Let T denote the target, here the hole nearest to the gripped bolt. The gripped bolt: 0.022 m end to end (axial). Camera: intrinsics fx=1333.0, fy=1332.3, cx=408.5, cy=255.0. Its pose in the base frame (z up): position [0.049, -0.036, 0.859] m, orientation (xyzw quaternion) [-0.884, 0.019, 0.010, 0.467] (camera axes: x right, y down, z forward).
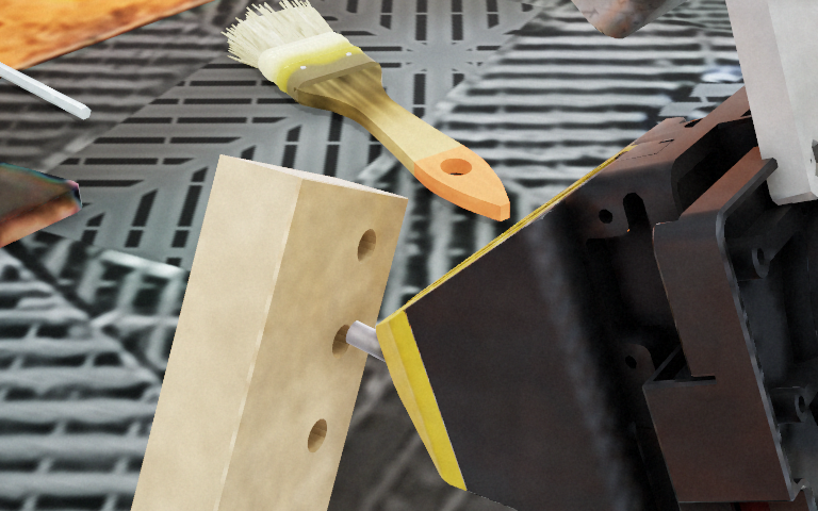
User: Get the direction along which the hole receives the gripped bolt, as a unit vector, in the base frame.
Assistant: [-0.85, 0.53, 0.00]
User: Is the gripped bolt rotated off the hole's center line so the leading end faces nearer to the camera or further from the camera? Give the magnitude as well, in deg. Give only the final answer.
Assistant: nearer, 3.8°
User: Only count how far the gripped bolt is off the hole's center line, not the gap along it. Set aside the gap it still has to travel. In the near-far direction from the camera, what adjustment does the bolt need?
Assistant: Move it farther from the camera.
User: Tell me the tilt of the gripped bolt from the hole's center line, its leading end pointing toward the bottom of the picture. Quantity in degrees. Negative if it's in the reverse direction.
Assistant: -7.1
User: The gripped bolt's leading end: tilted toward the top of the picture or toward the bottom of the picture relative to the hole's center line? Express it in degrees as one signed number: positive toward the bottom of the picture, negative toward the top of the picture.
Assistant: -7.1
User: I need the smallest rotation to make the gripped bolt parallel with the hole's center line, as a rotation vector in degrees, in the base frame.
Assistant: [-4, -7, 2]
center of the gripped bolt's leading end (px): [352, 331]
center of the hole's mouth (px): [341, 341]
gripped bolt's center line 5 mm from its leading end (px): [372, 341]
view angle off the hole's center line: 62.6°
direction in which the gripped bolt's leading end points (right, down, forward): [-0.84, -0.39, 0.38]
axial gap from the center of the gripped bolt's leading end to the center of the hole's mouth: 4 mm
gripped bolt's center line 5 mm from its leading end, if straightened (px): [372, 338]
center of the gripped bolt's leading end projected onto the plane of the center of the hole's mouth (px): [335, 326]
